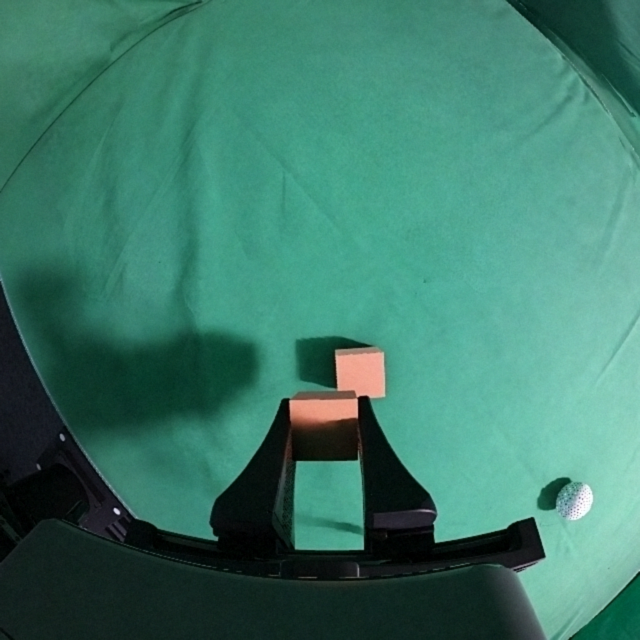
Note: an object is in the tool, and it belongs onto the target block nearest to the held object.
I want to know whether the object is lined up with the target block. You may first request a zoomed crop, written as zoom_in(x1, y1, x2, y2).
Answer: zoom_in(240, 290, 460, 510)
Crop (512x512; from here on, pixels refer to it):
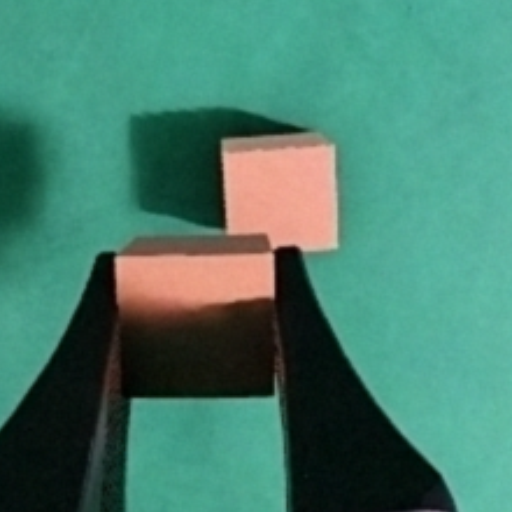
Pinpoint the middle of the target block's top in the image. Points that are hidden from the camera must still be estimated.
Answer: [281, 202]
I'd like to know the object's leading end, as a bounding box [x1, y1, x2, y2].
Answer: [135, 232, 269, 356]
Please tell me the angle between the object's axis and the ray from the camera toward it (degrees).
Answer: 13°
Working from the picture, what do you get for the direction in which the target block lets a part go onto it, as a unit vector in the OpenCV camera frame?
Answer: [0.04, -0.03, 1.00]
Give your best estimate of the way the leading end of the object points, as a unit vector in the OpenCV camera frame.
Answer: [0.07, 0.09, 0.99]
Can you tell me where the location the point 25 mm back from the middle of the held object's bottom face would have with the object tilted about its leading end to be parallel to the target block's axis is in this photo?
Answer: [200, 338]
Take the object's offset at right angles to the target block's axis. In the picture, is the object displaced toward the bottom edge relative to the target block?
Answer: Yes
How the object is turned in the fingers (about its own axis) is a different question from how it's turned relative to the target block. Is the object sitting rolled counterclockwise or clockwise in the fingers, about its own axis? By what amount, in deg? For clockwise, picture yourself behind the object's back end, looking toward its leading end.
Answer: Clockwise, 1°
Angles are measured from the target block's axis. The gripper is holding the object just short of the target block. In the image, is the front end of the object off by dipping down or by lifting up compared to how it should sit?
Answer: down
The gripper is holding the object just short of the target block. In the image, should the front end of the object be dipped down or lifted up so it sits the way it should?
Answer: up
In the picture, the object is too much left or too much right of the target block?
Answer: Too much left
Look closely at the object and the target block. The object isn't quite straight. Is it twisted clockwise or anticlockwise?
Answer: clockwise
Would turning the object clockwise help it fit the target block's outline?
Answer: No.
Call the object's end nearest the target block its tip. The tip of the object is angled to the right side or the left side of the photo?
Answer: It is angled to the right side.
